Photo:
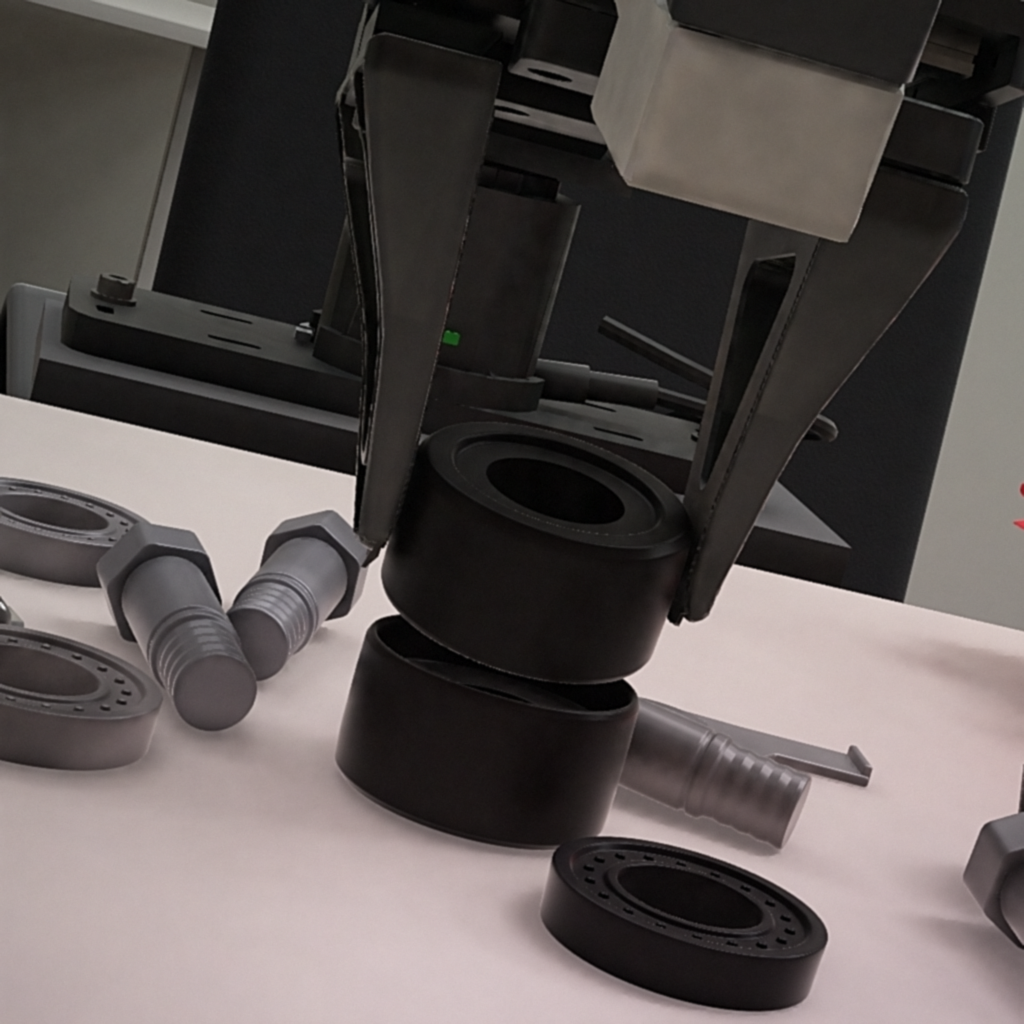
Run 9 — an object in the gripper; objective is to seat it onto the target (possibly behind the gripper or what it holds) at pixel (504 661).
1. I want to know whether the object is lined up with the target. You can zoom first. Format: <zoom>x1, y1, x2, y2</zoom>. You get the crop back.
<zoom>250, 360, 800, 910</zoom>
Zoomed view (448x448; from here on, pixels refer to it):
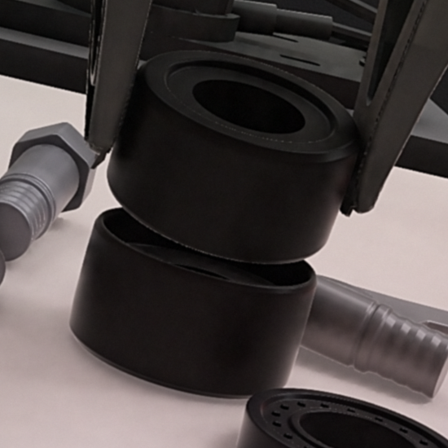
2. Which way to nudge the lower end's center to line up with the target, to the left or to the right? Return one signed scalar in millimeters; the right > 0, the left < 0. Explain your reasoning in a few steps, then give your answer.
Lower end at (216, 206), target at (207, 245)
Gap along the axis ≈ 8.0 mm
Pushed straight on, it lands at (206, 244)
Its miss has a component of 1.5 px to the left
Scale that way ≈ 5.15 px/mm
Offset = 1.5 / 5.15 = 0.3 mm
Answer: 0.3
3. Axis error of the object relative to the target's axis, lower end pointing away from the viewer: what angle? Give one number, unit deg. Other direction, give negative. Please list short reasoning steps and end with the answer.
Lower end at (216, 206)
20 mm back along its center line: (246, 114)
If it were straight, that would be at (244, 108)
The difference has a component of 3.6 px toward the viewer
At about 0.96 px/mm, that's 3.6 / 0.96 = 3.8 mm
Its back end leans asin(3.8 / 20) = 11° that way, so its lower end points away from the viewer
Answer: 11
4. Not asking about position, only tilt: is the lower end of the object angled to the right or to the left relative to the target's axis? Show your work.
Lower end at (216, 206)
20 mm back along its center line: (246, 114)
If it were straight, that would be at (244, 108)
The difference has a component of 3.7 px to the right
At about 5.24 px/mm, that's 3.7 / 5.24 = 0.7 mm
Its back end leans asin(0.7 / 20) = 2° that way, so its lower end points to the left
Answer: Left
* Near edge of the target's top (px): (199, 274)
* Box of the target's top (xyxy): [98, 205, 317, 288]
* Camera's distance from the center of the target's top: 41.1 cm
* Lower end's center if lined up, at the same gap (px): (218, 206)
